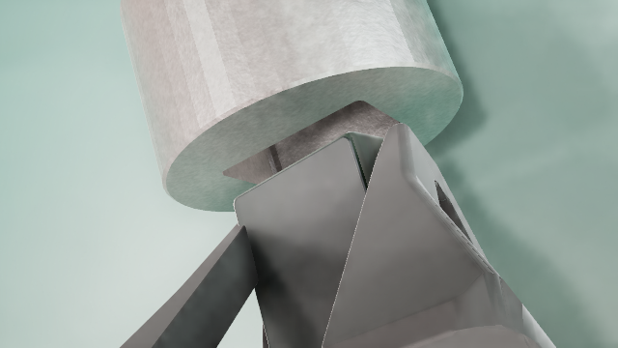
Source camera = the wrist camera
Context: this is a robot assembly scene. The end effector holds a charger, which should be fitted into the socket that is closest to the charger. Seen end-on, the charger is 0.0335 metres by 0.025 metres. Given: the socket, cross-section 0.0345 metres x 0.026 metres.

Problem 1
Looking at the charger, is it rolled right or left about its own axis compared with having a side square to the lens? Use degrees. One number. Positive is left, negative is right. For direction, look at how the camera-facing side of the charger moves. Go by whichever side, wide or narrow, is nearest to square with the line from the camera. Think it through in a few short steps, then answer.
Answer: Across its leading end, its midline runs from [268, 201] to [386, 135]
Square to the camera, that would run from [247, 193] to [401, 147]
So it's rolled about 35° left
Answer: +35
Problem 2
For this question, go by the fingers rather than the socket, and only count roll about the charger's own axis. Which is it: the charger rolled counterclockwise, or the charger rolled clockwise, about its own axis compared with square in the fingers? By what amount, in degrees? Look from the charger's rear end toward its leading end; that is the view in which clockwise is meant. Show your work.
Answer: Across its leading end, its midline runs from [268, 201] to [386, 135]
Square in the fingers, that would run from [259, 199] to [394, 137]
So it's rolled about 11° counterclockwise
Answer: 11° counterclockwise
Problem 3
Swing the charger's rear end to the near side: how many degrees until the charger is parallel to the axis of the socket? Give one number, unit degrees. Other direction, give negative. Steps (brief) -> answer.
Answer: Leading end at [324, 170]
10 mm back along its center line: [337, 214]
If it were straight, that would be at [339, 214]
The difference has a component of 0.1 px to the far side
At about 1.3 px/mm, that's 0.1 / 1.3 = 0.1 mm
Its rear end leans asin(0.1 / 10) = 1° that way, so its leading end points to the near side
Answer: +1
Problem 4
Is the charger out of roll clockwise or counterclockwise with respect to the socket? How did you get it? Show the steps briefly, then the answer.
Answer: Across its leading end, its midline runs from [268, 201] to [386, 135]
Matched to the socket, that would run from [259, 199] to [394, 137]
So it's rolled about 12° counterclockwise
Answer: Counterclockwise
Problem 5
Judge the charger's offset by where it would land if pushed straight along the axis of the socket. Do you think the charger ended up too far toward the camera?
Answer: Yes
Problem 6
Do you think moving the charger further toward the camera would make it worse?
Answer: Yes
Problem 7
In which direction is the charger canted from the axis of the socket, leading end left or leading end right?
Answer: Right
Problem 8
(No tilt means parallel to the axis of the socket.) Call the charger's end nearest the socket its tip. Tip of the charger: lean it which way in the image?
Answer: Left
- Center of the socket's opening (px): [316, 150]
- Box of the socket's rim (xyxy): [218, 98, 409, 190]
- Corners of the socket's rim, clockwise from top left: [218, 173], [360, 98], [409, 127], [282, 190]
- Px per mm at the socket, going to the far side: 1.7
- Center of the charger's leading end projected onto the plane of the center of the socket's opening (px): [316, 145]
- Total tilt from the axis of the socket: 2°
